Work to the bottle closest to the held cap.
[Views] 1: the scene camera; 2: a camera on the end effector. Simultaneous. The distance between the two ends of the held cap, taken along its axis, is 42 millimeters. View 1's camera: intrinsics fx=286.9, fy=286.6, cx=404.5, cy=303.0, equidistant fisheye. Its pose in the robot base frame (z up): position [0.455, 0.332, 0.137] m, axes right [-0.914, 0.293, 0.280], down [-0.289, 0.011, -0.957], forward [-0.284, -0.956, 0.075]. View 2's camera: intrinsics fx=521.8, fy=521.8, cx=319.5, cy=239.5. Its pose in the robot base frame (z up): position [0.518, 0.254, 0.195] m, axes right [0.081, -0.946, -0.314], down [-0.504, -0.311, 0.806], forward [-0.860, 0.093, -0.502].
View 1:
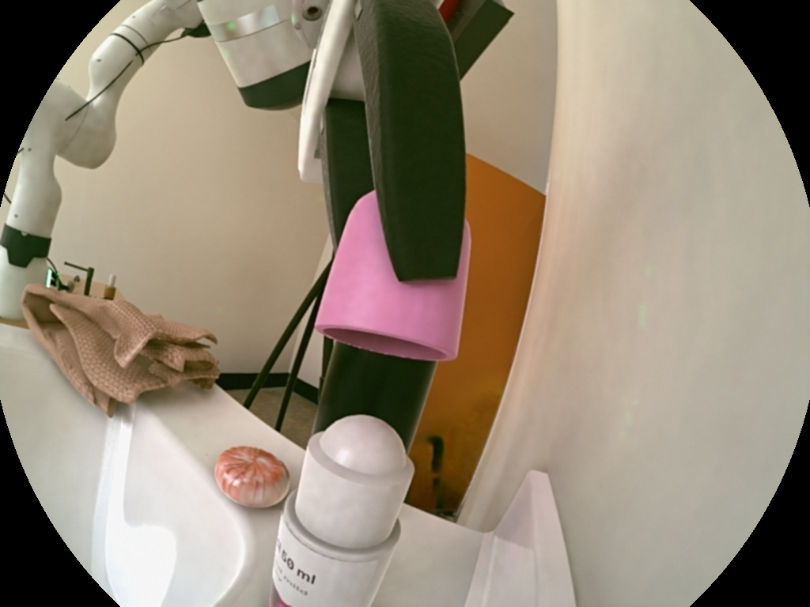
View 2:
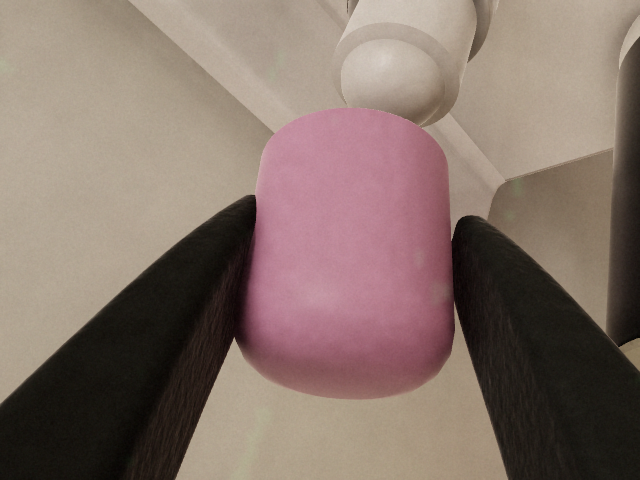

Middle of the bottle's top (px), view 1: (372,419)
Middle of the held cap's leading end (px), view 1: (384,346)
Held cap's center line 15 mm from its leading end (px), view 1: (396,291)
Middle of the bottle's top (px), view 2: (380,114)
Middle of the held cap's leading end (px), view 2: (353,175)
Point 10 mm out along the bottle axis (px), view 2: (368,147)
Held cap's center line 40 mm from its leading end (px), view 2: (339,373)
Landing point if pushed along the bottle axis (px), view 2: (379,105)
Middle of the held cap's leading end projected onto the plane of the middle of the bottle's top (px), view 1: (363,419)

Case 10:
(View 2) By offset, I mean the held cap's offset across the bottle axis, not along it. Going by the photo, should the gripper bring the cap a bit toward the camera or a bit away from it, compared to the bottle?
A bit away from the camera, 2 mm.

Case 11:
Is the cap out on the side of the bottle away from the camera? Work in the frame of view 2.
No

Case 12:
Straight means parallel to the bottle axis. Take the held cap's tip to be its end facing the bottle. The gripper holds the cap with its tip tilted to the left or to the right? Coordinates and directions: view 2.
The tip is tilted to the left.

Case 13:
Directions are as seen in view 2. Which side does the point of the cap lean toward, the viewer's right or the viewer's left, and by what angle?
The viewer's left, 13°
